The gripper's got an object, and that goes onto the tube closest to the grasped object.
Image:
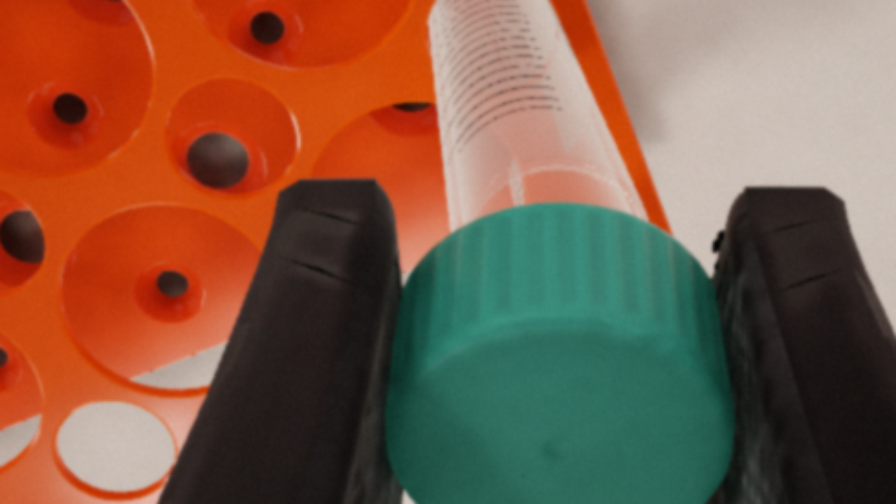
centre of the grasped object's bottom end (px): (557, 331)
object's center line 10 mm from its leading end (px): (560, 443)
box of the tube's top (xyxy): [453, 156, 651, 336]
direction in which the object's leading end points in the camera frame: [0.01, -0.59, 0.81]
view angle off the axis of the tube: 27 degrees

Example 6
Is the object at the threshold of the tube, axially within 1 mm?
no
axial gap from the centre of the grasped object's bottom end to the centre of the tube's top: 21.8 mm

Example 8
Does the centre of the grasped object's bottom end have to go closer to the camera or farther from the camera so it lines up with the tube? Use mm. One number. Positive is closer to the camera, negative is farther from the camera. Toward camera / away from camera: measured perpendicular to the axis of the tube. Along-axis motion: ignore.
-5.1

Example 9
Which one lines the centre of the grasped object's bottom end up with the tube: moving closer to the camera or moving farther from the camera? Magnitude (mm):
5.1 mm farther

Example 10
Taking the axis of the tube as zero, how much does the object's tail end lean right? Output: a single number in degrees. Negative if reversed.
-8

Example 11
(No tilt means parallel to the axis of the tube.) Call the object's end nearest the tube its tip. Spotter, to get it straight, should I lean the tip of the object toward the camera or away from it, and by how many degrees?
Away from the camera, 10°

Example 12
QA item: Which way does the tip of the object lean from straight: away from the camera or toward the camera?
The tip leans 10° toward the camera.
